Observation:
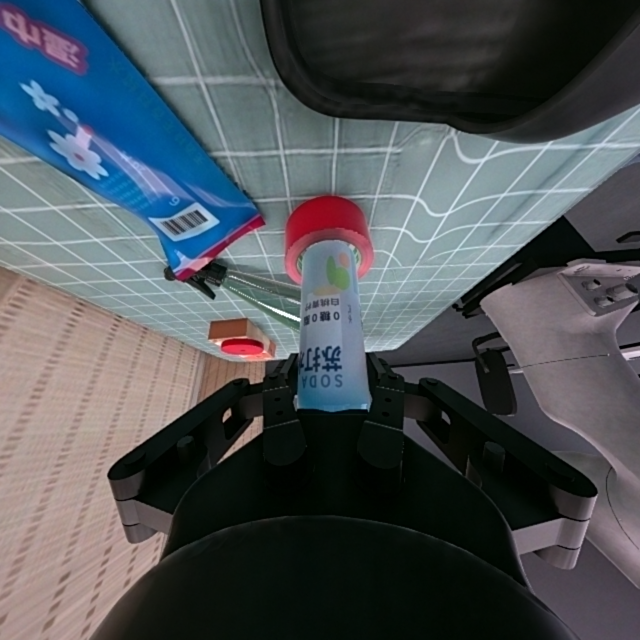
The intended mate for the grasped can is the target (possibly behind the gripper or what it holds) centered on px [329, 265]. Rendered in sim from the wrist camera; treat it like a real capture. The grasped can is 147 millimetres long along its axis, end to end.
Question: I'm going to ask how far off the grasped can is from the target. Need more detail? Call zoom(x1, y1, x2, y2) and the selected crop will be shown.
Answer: zoom(170, 120, 560, 510)
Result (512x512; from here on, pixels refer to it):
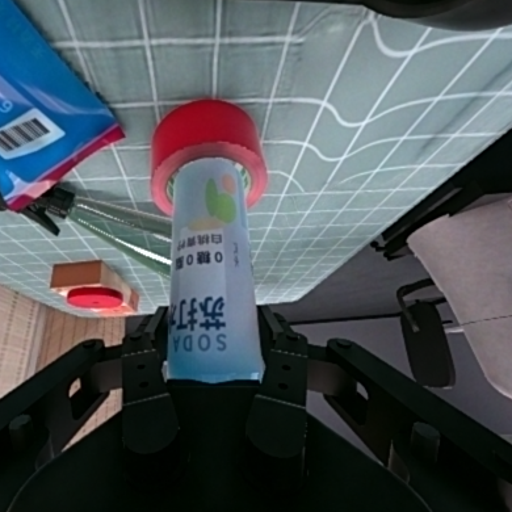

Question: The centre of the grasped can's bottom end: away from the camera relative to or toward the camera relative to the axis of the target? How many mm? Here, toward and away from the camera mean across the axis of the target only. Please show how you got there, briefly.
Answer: Leading end at (208, 179), target at (208, 191)
Gap along the axis ≈ 12.5 mm
Pushed straight in, it lands at (206, 166)
Its miss has a component of 24.5 px toward the camera
Scale that way ≈ 0.86 px/mm
Offset = 24.5 / 0.86 = 28.5 mm
So: Toward, 28.5 mm
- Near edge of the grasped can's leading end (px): (205, 156)
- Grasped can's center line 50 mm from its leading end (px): (210, 237)
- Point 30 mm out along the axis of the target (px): (212, 219)
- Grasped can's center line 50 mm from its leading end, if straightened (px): (214, 236)
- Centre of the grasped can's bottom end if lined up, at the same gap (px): (210, 202)
